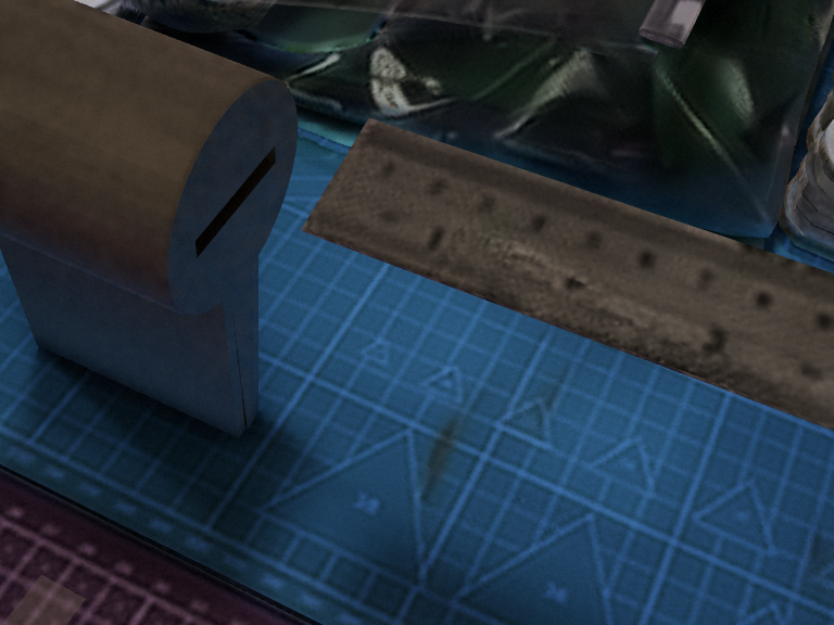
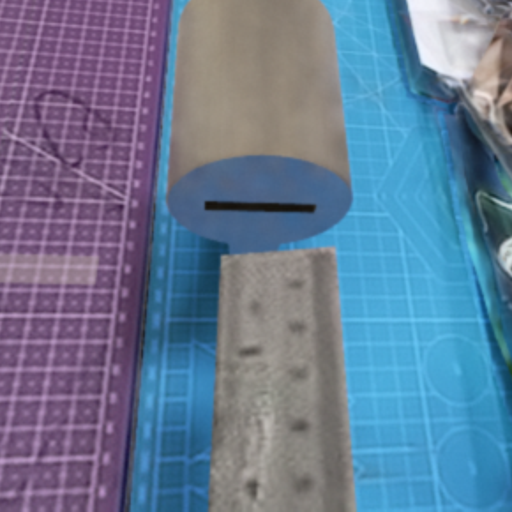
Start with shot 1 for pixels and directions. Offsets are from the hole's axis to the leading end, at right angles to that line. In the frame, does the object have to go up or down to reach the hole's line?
It has to go down in the frame.
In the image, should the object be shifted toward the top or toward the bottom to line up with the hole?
Toward the bottom
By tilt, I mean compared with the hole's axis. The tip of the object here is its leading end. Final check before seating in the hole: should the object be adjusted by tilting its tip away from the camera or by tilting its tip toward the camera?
It should be adjusted by tilting its tip 4.9° toward the camera.
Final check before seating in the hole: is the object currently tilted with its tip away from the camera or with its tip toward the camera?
It is tilted with its tip 4.9° away from the camera.
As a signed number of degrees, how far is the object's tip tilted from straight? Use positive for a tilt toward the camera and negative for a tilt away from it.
-4.9°
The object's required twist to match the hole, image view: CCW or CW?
CW
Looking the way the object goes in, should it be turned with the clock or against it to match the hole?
With it
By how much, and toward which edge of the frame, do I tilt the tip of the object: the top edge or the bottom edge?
1.9° toward the top edge
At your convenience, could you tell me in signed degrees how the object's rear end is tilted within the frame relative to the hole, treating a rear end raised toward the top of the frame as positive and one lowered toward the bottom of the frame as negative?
+1.9°
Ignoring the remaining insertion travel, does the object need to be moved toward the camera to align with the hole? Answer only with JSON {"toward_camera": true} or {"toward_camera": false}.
{"toward_camera": false}
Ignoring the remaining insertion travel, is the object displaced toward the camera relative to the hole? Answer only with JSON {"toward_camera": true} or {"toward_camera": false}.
{"toward_camera": true}
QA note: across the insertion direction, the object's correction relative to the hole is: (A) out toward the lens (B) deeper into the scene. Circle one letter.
B
